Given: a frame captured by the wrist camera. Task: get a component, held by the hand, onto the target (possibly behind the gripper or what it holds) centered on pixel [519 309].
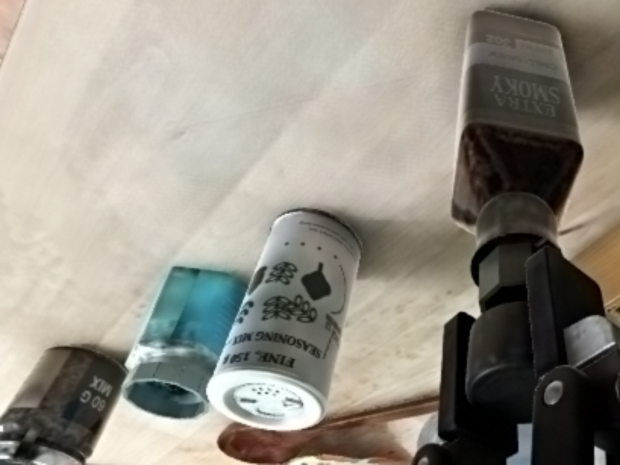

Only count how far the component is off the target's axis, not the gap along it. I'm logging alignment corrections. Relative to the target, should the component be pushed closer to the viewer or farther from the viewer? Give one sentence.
It should be pushed closer to the viewer.

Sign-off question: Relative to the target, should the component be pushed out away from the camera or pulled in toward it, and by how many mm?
In toward the camera, 2 mm
